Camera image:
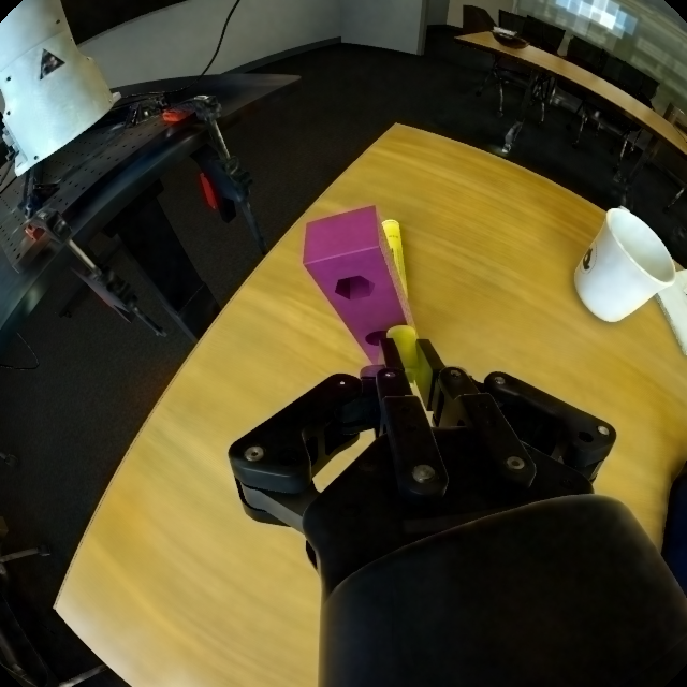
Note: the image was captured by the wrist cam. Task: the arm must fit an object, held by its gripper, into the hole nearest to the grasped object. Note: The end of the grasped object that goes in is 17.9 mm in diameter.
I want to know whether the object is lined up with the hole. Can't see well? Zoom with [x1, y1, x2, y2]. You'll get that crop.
[350, 270, 460, 380]
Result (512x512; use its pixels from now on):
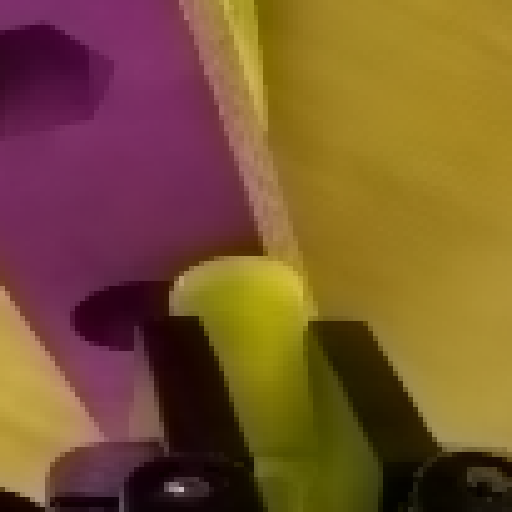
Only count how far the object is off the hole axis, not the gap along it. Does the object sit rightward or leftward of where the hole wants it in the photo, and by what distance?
Rightward, 11.2 mm
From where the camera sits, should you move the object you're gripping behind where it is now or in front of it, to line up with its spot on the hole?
Behind
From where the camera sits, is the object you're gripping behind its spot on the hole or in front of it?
In front
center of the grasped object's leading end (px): [235, 290]
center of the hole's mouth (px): [146, 318]
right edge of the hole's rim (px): [222, 311]
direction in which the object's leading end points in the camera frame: [0.01, -0.87, 0.49]
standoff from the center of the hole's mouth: 1.2 mm
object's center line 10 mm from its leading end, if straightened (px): [242, 366]
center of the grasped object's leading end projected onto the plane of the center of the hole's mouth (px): [234, 281]
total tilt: 3°
